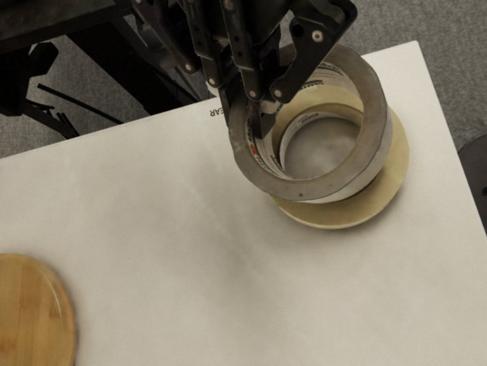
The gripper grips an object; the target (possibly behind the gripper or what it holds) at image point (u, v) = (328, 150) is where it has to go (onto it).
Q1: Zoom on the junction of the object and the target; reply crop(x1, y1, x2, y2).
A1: crop(207, 20, 487, 300)
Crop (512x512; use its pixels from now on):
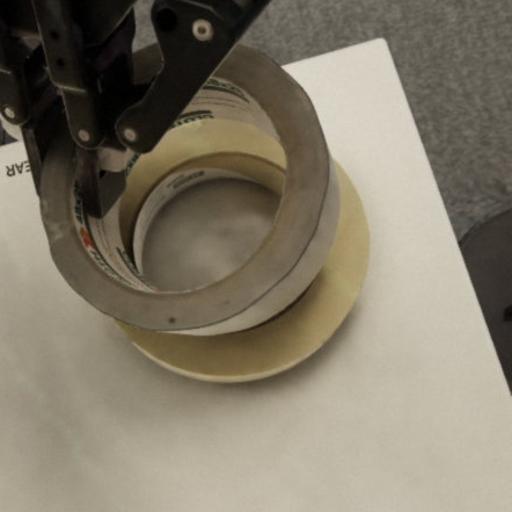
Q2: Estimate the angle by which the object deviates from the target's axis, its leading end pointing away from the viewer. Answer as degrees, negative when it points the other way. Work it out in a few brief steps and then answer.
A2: Leading end at [205, 210]
50 mm back along its center line: [169, 182]
If it were straight, that would be at [199, 158]
The difference has a component of 17.3 px toward the viewer
At about 2.73 px/mm, that's 17.3 / 2.73 = 6.3 mm
Its top leans asin(6.3 / 50) = 7° that way, so its leading end points away from the viewer
Answer: 7
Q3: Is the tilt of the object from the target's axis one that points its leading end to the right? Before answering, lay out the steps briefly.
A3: Leading end at [205, 210]
50 mm back along its center line: [169, 182]
If it were straight, that would be at [199, 158]
The difference has a component of 32.7 px to the left
At about 2.99 px/mm, that's 32.7 / 2.99 = 10.9 mm
Its top leans asin(10.9 / 50) = 13° that way, so its leading end points to the right
Answer: Yes
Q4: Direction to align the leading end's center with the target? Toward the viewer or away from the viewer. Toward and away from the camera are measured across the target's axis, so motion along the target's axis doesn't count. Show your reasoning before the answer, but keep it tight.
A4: Leading end at [205, 210], target at [223, 239]
Gap along the axis ≈ 16.2 mm
Pushed straight on, it lands at [207, 223]
Its miss has a component of 17.2 px away from the viewer
Scale that way ≈ 2.21 px/mm
Offset = 17.2 / 2.21 = 7.8 mm
Answer: Toward
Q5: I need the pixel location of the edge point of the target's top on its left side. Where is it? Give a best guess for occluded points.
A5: [89, 253]
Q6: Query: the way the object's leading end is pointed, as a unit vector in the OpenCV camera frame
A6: [0.44, 0.08, 0.90]
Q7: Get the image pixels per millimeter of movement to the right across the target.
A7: 2.4
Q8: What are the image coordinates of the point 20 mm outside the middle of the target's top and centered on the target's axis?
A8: [222, 224]
